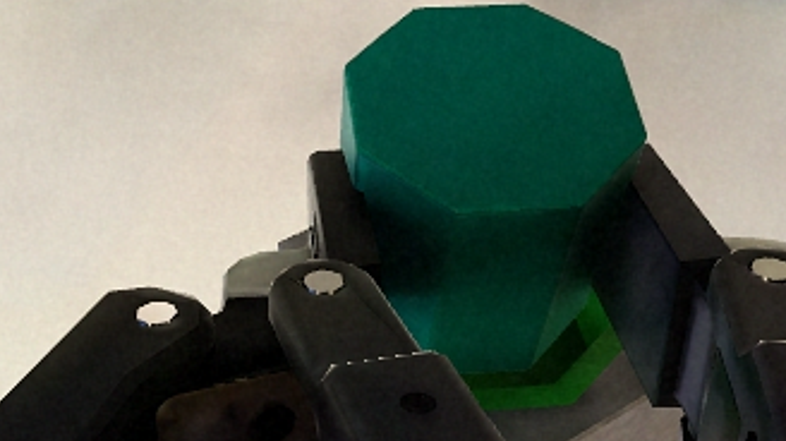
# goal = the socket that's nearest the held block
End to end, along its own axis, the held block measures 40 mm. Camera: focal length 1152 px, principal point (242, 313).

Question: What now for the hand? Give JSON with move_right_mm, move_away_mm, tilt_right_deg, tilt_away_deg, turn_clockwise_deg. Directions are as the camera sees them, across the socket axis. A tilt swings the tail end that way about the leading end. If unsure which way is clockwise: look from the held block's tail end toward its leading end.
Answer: {"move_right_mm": 3.4, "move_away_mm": 0.1, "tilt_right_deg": -4, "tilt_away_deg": 11, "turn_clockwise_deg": 0}
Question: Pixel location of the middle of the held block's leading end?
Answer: (455, 275)
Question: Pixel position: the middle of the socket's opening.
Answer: (474, 298)
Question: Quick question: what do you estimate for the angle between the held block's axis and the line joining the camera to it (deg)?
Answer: 37 deg
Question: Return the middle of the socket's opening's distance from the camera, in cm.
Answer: 19.1 cm
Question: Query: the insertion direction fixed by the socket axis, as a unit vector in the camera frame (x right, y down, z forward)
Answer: [0.06, 0.71, 0.70]
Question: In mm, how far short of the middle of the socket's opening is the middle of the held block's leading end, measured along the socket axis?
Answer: 4.8 mm
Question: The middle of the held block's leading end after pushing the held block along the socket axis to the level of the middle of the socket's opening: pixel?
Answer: (453, 296)
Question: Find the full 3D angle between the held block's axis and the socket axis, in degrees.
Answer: 11 deg
